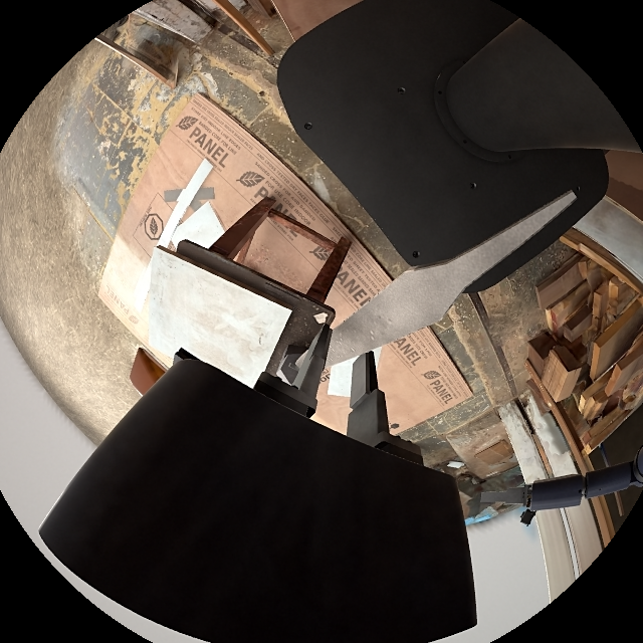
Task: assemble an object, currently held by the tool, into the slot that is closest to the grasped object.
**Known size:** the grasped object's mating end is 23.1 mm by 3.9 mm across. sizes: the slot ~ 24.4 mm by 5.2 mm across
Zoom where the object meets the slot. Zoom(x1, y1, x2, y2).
zoom(240, 300, 350, 410)
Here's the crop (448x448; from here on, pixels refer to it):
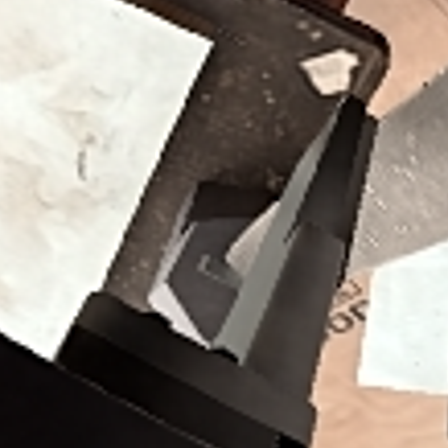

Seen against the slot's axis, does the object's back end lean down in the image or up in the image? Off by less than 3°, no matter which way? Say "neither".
neither

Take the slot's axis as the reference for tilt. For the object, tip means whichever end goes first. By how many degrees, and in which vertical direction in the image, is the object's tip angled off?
2° up

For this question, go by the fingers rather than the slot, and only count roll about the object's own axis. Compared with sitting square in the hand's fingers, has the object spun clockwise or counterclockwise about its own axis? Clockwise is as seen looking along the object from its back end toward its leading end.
Clockwise

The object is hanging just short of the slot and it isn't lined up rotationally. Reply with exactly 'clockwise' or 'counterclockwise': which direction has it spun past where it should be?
clockwise

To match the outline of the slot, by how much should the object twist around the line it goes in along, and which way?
Anticlockwise, 25°.

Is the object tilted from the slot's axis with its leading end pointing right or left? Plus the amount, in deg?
0°

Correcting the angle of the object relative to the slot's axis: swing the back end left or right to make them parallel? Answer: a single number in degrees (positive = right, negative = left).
0
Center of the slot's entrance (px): [236, 279]
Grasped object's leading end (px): [244, 277]
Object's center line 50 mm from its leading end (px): [279, 256]
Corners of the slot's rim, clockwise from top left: [209, 257], [269, 289], [263, 302], [202, 270]
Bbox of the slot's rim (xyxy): [202, 257, 269, 302]
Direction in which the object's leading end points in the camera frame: [-0.29, 0.30, 0.91]
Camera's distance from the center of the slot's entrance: 36.4 cm
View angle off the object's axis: 14°

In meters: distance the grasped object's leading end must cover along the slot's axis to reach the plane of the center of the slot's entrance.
Unclear from nearly end-on: roughly 0.000 to 0.035 m. A side view would settle it.
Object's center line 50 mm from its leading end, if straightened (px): [280, 251]
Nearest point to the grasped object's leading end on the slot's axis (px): [242, 275]
